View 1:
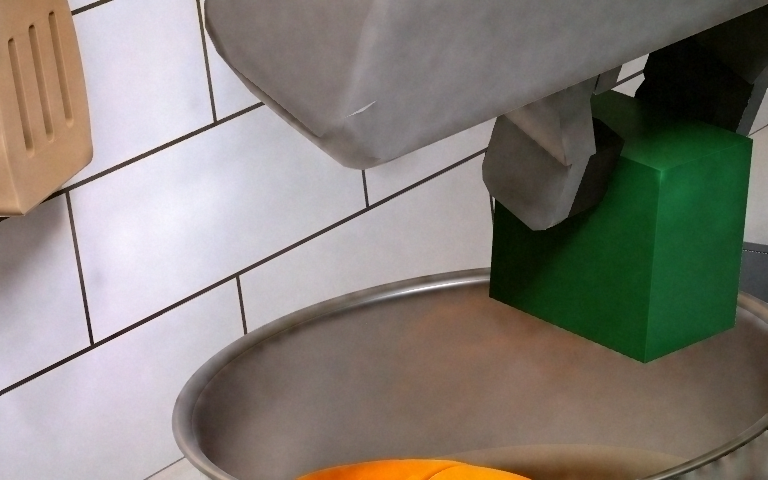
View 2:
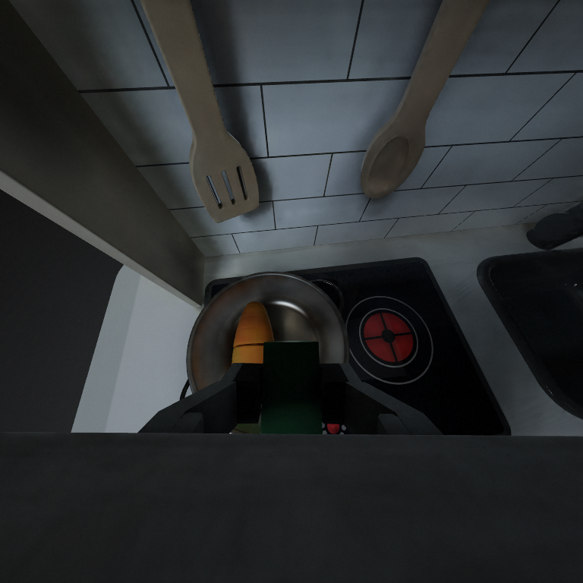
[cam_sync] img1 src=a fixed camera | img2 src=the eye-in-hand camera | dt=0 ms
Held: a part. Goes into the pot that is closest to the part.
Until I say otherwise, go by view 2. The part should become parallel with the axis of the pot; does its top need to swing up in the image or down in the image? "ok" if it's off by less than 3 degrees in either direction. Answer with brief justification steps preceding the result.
Bottom at [286, 371]
30 mm back along its center line: [290, 383]
If it were straight, that would be at [285, 373]
The difference has a component of 10.0 px down in the image
At about 2.32 px/mm, that's 10.0 / 2.32 = 4.3 mm
Its top leans asin(4.3 / 30) = 8° that way, so its bottom points up in the image
Answer: up
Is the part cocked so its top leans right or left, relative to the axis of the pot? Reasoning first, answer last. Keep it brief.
Bottom at [286, 371]
30 mm back along its center line: [290, 383]
If it were straight, that would be at [285, 373]
The difference has a component of 5.0 px right
At about 2.08 px/mm, that's 5.0 / 2.08 = 2.4 mm
Its top leans asin(2.4 / 30) = 5° that way, so its bottom points left
Answer: right
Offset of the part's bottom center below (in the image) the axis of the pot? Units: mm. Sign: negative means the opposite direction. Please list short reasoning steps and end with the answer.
Bottom at [286, 371], pot at [268, 341]
Gap along the axis ≈ 12.4 mm
Pushed straight in, it lands at [287, 371]
Its miss has a component of 30.0 px down in the image
Scale that way ≈ 1.46 px/mm
Offset = 30.0 / 1.46 = 20.5 mm
Answer: 20.5
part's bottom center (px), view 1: [610, 312]
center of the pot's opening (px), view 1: [487, 376]
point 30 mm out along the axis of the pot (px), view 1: [471, 228]
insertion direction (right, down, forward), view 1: [0.11, 0.94, 0.33]
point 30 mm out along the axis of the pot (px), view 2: [263, 334]
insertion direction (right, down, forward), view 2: [-0.01, 0.39, 0.92]
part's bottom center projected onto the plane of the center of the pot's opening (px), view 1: [616, 373]
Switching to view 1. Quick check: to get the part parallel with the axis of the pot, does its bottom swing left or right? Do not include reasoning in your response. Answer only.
right
